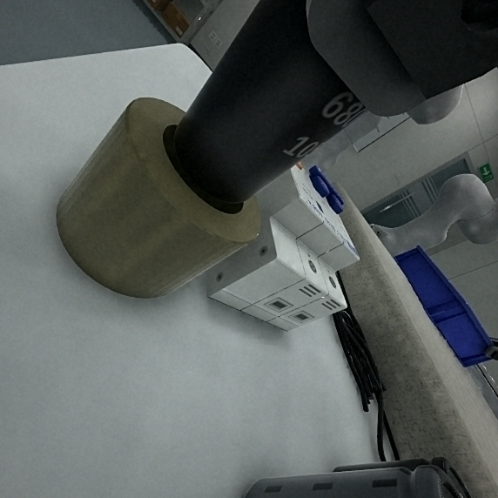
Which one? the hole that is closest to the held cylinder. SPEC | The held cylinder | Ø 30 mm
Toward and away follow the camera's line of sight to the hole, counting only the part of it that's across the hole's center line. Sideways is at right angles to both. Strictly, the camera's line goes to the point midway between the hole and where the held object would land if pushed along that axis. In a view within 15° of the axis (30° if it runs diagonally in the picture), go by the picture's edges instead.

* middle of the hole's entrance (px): [208, 169]
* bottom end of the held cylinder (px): [218, 161]
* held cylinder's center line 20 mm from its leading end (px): [261, 116]
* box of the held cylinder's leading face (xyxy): [171, 119, 254, 205]
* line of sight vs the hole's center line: 66°
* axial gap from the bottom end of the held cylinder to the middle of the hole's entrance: 4.3 mm
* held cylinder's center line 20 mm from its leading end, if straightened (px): [269, 115]
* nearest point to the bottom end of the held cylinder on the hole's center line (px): [217, 160]
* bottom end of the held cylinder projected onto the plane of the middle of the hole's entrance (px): [208, 169]
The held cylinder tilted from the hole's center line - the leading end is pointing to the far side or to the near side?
far side
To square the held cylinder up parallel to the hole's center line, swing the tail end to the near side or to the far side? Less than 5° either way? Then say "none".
far side
